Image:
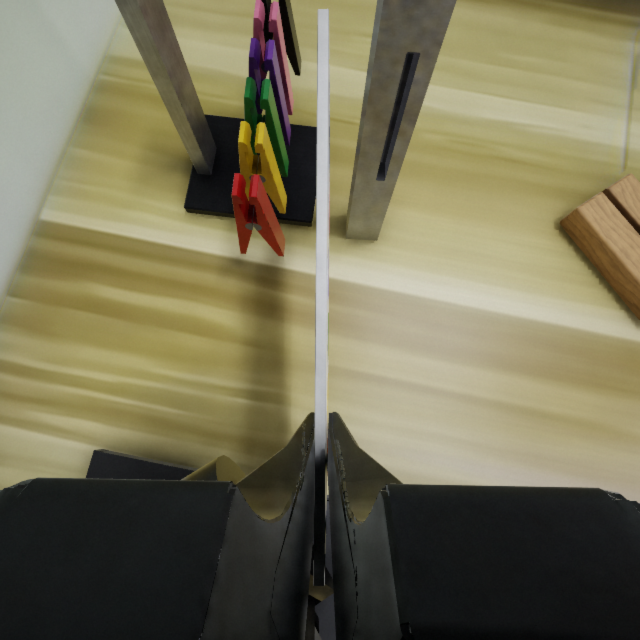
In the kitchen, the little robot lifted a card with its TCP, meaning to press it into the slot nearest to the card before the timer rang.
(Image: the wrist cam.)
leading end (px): (325, 89)
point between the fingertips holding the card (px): (322, 408)
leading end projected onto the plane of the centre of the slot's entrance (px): (327, 63)
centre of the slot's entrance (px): (393, 130)
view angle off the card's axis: 62.1°

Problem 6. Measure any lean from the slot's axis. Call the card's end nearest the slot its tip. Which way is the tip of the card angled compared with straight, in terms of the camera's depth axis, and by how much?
Toward the camera, 13.5°

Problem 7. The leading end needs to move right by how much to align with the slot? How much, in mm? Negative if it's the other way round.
27

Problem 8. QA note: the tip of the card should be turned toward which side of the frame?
Right

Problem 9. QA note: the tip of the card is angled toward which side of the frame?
Left
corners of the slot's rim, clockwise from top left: (406, 51), (420, 52), (384, 180), (375, 180)

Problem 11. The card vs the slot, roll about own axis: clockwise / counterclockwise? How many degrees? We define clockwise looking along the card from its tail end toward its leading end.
1.4° counterclockwise

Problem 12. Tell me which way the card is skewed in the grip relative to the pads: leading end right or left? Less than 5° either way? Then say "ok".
ok
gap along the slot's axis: 11 mm
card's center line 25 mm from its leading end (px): (324, 159)

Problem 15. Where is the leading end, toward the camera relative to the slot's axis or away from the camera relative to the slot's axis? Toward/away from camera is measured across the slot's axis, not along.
toward

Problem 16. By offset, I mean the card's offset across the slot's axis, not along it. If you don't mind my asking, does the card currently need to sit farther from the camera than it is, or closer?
farther
